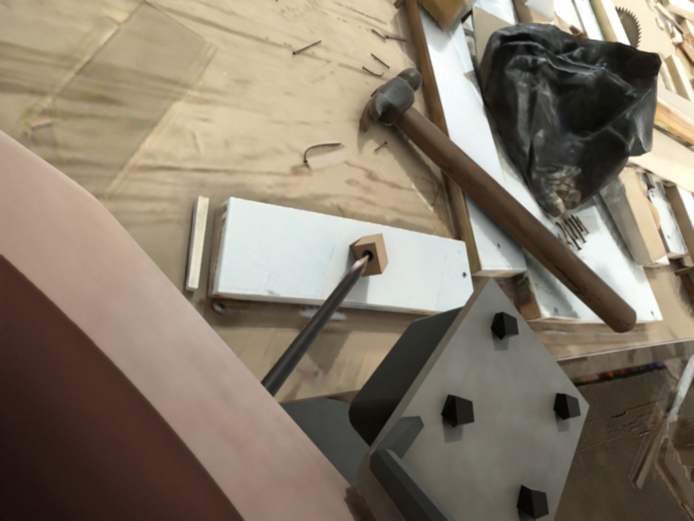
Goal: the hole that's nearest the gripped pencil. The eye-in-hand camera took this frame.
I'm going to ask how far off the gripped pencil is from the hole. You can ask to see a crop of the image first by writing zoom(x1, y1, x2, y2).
zoom(310, 210, 410, 310)
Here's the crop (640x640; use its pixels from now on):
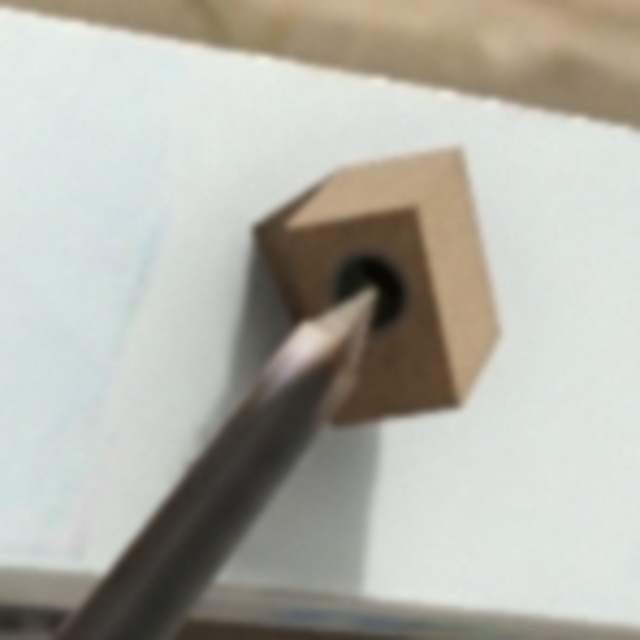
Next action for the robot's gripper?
Tilt the gripped pencil's tail end 8° to the right and 10° toward the top of the picture, pivoting on its leading end. Move the gripped pencil 1.9 mm to the left and 2.4 mm toward the bottom of the picture. Then slide it straight in.
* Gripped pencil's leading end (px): [372, 293]
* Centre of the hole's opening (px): [369, 292]
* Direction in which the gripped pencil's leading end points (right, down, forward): [0.36, -0.42, 0.83]
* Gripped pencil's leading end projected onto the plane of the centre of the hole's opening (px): [389, 269]
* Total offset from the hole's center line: 3.1 mm
